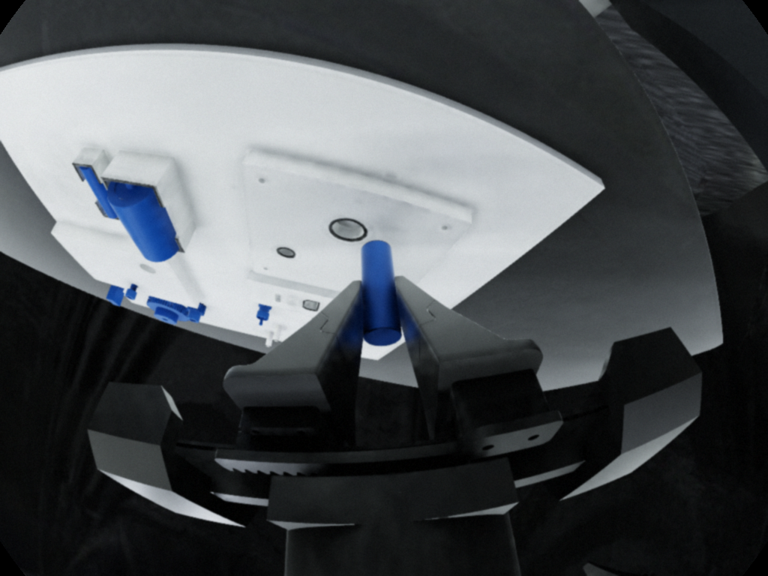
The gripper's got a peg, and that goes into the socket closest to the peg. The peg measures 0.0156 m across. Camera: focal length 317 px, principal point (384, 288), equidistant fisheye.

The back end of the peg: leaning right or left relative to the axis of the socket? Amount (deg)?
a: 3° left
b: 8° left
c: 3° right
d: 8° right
d
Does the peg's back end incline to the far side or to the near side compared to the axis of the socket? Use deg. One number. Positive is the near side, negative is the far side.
+13
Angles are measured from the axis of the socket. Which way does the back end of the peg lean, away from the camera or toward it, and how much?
Toward the camera, 13 degrees.
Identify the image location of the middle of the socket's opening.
(347, 230)
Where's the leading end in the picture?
(376, 250)
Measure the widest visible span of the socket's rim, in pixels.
32 px
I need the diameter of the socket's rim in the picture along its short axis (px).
19 px
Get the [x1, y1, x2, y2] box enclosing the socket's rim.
[331, 220, 363, 239]
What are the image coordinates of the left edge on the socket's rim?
(331, 227)
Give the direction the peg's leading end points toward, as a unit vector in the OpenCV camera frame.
[-0.07, -0.79, 0.61]
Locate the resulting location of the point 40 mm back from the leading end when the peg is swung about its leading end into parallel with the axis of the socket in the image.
(366, 326)
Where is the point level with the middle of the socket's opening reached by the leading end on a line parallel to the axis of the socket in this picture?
(378, 233)
